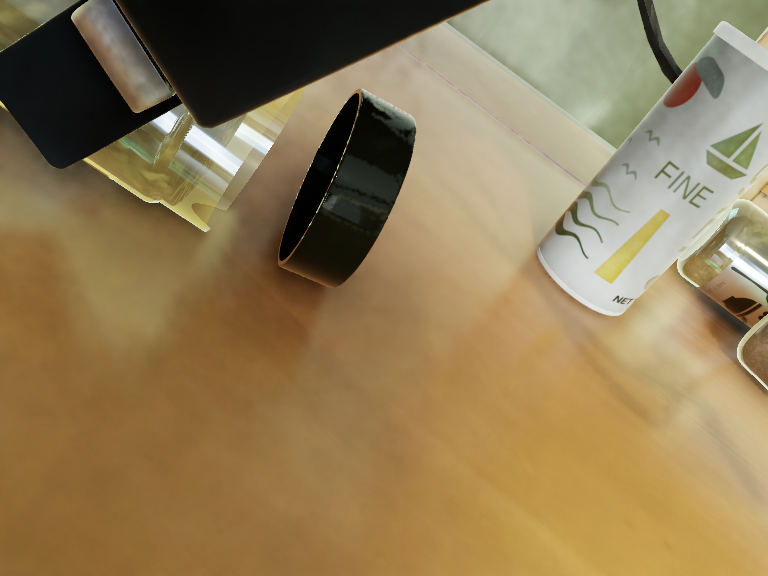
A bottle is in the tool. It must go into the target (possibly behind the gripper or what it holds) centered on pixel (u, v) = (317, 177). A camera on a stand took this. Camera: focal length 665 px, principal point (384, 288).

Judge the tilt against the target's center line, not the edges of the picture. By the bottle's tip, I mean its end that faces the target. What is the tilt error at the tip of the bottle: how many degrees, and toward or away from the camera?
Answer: 7° toward the camera

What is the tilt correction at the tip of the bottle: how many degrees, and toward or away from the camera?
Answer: 7° away from the camera

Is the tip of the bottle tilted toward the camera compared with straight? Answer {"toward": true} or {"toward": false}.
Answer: {"toward": true}

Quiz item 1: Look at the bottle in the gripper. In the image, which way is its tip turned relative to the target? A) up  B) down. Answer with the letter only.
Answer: B

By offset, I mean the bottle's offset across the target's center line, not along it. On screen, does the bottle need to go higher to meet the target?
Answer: Yes

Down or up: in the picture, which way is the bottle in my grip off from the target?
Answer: down

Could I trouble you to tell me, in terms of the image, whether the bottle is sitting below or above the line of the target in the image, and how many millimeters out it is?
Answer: Below, 2.1 mm
